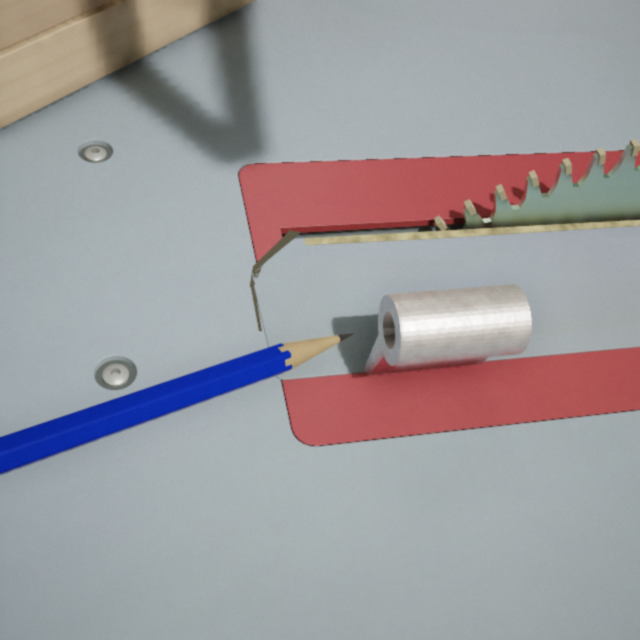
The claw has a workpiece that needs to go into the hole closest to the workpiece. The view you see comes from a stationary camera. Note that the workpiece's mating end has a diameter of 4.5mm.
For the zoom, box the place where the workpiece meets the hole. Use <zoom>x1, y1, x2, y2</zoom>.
<zoom>190, 200, 420, 430</zoom>
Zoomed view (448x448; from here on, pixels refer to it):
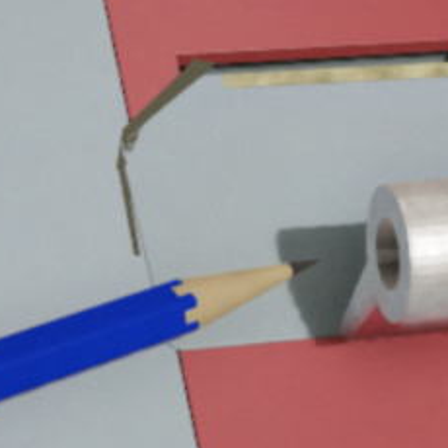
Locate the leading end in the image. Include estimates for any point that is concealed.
(317, 260)
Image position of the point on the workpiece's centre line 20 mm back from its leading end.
(180, 308)
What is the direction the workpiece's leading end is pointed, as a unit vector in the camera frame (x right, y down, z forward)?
[0.78, -0.25, 0.58]
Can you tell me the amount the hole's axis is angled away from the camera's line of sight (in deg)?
72 degrees
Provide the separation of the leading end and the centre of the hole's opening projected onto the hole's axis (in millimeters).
10.1 mm
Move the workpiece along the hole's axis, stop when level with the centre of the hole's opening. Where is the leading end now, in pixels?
(399, 253)
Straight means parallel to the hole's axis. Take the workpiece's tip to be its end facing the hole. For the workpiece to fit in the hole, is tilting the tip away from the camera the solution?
No
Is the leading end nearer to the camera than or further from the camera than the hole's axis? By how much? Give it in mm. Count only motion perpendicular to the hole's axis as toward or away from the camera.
nearer, 4.5 mm
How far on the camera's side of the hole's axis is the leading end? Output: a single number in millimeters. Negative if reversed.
4.5
